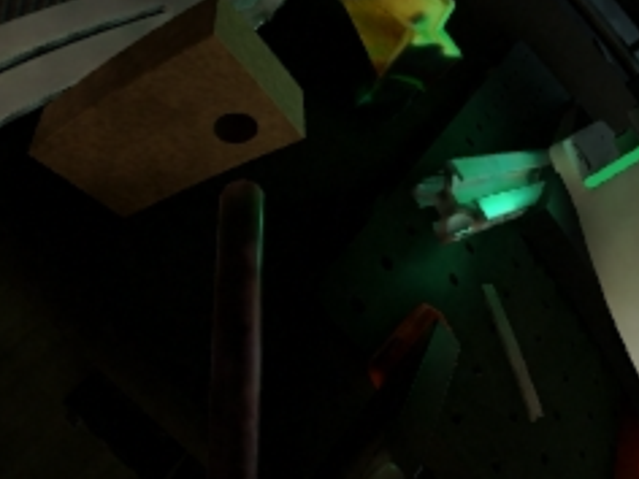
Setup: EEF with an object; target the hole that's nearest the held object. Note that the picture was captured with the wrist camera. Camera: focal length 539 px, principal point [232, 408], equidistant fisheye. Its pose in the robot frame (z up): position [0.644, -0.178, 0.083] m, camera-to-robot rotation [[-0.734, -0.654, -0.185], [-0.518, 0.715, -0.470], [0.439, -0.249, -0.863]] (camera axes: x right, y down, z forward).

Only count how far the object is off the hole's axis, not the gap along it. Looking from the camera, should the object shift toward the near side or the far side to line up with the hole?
Far side

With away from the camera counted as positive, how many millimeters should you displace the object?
3.2 mm

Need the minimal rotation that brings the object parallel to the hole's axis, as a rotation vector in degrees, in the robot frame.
[4, 3, -3]

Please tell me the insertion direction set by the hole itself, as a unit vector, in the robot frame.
[0.54, -0.84, 0.00]

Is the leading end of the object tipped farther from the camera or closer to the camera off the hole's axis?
closer

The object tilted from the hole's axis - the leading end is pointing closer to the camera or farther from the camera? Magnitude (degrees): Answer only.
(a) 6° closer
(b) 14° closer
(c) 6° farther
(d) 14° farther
a

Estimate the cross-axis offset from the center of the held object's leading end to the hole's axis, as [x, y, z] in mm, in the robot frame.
[0.6, 0.4, -3.9]

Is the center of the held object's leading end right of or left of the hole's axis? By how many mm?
right, 2.2 mm

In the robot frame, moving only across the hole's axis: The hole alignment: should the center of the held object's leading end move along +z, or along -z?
-z

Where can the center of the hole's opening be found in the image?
[235, 128]

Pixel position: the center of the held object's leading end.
[242, 188]

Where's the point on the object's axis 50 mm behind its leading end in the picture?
[233, 430]

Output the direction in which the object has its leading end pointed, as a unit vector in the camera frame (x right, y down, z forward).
[0.04, -0.98, 0.19]

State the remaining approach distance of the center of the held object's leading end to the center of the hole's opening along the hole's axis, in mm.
22.0 mm

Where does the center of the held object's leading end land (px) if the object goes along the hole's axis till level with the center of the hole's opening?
[245, 119]

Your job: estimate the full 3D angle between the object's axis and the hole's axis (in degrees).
6°
